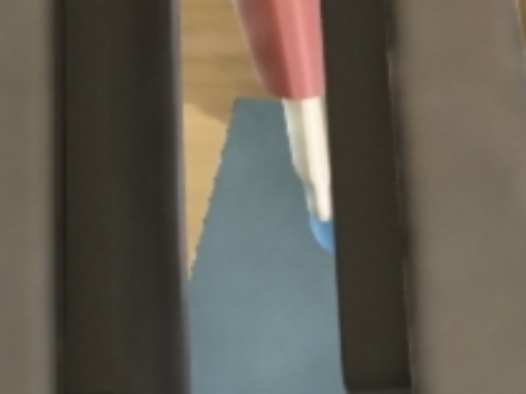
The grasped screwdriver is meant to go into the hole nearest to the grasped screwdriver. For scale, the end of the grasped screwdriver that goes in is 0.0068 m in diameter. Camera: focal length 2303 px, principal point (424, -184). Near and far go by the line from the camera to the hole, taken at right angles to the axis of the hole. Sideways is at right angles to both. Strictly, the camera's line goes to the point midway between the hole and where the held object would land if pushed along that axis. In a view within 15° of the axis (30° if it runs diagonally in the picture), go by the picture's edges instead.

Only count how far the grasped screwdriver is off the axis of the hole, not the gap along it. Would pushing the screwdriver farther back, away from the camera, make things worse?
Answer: No
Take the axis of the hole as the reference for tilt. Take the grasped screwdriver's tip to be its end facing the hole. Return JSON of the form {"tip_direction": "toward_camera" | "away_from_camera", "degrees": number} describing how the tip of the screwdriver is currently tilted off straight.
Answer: {"tip_direction": "toward_camera", "degrees": 7}
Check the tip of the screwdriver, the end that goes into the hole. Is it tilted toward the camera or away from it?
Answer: Toward the camera
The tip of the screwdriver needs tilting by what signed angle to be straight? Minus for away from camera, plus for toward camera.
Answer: -7°
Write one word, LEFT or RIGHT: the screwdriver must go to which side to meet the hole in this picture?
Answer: RIGHT
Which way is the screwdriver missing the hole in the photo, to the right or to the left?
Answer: It's missing it to the left.
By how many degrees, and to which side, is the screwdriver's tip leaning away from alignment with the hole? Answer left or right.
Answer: 9 degrees, left
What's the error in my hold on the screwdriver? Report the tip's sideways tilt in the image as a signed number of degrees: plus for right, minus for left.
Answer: -9°
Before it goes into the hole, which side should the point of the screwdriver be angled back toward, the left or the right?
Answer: It should be angled back toward the right.
